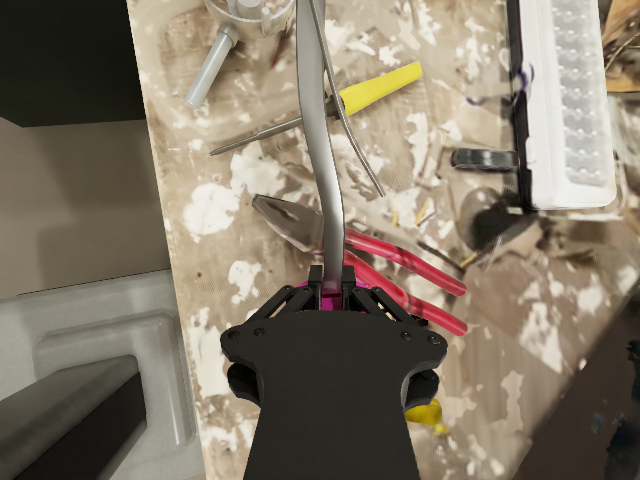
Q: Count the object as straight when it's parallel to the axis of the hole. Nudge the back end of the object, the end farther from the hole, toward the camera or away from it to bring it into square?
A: Away from it
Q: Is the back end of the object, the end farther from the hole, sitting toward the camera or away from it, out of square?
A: Toward the camera
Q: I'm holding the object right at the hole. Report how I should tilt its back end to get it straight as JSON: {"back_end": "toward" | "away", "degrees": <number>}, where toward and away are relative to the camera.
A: {"back_end": "away", "degrees": 7}
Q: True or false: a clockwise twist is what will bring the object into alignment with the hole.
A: False
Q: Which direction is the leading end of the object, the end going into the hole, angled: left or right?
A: right
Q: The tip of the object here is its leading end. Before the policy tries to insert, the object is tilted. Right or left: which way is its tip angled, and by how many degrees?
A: Right, 3 degrees
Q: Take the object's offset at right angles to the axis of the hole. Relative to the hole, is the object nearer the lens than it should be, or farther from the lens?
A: Nearer
